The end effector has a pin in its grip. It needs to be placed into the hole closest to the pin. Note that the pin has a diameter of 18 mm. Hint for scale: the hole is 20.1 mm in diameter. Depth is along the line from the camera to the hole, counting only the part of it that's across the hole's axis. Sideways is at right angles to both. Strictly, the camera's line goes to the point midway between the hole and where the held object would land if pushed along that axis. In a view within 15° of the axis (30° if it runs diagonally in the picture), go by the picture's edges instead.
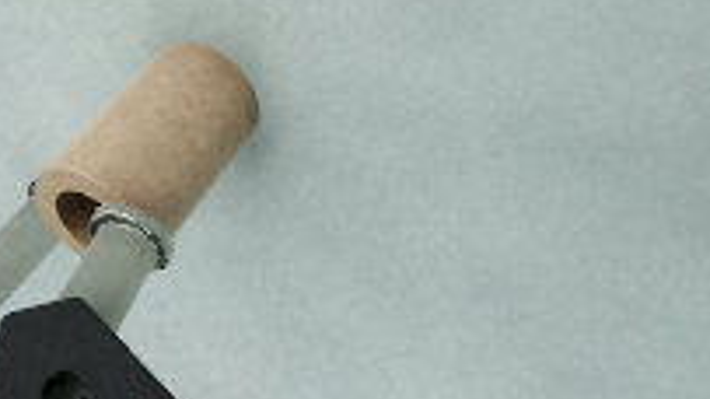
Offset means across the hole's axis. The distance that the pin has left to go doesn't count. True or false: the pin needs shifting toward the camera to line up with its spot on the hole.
False
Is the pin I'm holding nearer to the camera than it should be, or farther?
It's nearer than it should be.
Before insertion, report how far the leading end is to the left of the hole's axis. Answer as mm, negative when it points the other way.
-8.0
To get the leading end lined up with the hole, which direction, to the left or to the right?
Left
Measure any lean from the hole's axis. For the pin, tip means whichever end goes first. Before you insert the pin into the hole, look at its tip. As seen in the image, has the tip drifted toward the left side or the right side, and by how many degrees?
The left side, 8.4 degrees
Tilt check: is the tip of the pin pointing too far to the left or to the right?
left
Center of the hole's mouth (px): (91, 225)
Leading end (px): (134, 233)
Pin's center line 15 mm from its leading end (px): (100, 292)
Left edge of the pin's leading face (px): (96, 208)
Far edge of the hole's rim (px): (78, 241)
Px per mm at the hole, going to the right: 4.5
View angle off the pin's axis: 60.0°
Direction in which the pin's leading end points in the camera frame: [0.40, -0.76, 0.51]
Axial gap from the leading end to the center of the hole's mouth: 5.7 mm
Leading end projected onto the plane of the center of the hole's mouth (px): (150, 214)
